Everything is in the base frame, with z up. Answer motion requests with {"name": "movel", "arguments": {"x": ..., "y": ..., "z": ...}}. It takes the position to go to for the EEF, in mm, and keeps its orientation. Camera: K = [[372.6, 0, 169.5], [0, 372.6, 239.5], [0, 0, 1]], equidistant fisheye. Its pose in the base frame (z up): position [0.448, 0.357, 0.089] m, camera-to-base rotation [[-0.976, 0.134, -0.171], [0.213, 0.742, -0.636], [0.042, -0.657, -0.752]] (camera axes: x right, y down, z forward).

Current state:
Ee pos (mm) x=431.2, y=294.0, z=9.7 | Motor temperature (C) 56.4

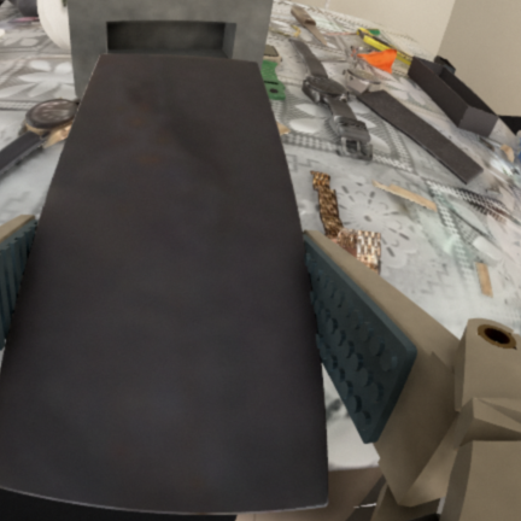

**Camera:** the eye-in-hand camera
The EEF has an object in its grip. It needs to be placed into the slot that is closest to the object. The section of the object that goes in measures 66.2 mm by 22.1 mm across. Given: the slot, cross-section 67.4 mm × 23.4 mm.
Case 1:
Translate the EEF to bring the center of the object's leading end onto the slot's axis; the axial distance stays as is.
{"name": "movel", "arguments": {"x": 428.7, "y": 294.2, "z": 12.6}}
